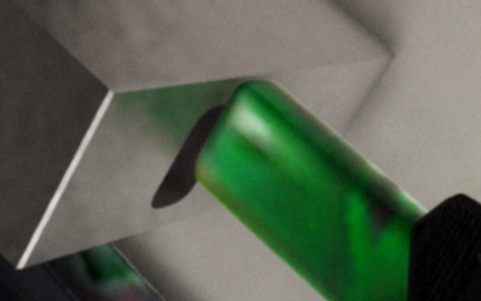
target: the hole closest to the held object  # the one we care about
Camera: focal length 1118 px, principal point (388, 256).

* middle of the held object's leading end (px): (225, 121)
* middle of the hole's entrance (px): (194, 157)
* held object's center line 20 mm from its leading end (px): (303, 193)
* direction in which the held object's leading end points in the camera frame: [-0.72, -0.65, 0.25]
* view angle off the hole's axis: 67 degrees
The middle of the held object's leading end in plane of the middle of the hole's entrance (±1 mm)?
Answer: yes
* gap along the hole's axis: 0 mm
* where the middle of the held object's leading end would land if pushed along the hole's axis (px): (223, 120)
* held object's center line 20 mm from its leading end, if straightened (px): (304, 193)
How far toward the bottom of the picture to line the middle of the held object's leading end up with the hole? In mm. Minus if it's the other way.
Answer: 8
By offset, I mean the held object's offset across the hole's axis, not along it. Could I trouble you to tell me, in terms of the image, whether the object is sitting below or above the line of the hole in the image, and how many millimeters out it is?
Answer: Above, 8 mm
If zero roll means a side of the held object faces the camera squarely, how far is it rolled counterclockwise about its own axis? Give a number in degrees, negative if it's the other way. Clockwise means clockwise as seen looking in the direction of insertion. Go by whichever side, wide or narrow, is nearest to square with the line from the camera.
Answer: 29
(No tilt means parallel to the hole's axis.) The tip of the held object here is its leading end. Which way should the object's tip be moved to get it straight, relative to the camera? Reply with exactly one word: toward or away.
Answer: toward
